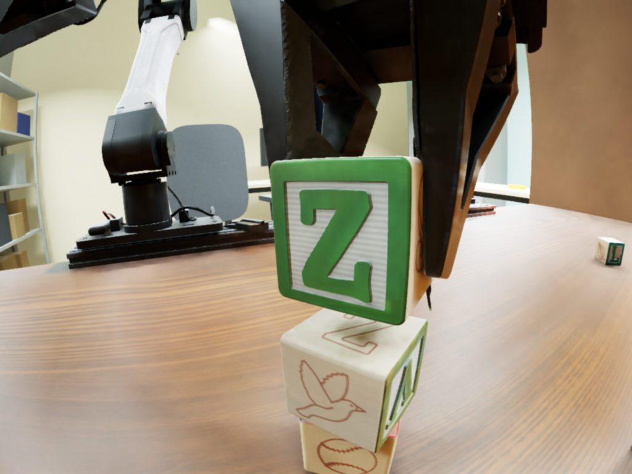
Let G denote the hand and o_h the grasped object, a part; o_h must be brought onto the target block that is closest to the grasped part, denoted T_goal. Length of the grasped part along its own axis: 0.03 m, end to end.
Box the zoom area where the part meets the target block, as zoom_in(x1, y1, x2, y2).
zoom_in(180, 50, 560, 430)
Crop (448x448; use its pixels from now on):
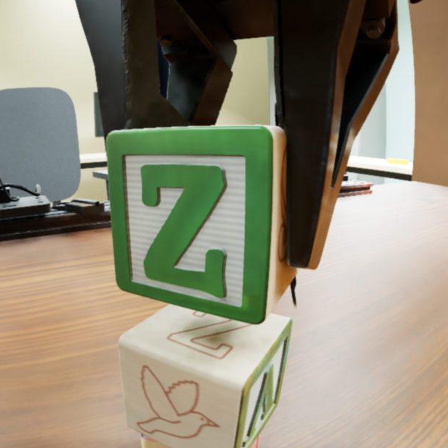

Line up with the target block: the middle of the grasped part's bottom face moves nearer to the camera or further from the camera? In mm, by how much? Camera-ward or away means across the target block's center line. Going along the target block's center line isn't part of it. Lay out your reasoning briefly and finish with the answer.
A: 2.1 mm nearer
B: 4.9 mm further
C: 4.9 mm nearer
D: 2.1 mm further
Bottom at (218, 278), target block at (210, 327)
Gap along the axis ≈ 13.2 mm
Pushed straight on, it lands at (216, 332)
Its miss has a component of 4.7 px nearer to the camera
Scale that way ≈ 2.27 px/mm
Offset = 4.7 / 2.27 = 2.1 mm
=> D

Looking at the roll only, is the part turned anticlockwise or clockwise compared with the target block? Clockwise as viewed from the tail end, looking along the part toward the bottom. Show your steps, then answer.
Across its bottom, its midline runs from (158, 266) to (289, 291)
Matched to the target block, that would run from (160, 265) to (288, 292)
So it's rolled about 2° anticlockwise
=> anticlockwise
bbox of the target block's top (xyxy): [115, 290, 294, 385]
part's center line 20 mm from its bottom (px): (219, 181)
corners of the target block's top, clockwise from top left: (115, 336), (187, 290), (294, 316), (245, 385)
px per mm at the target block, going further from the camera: 2.2
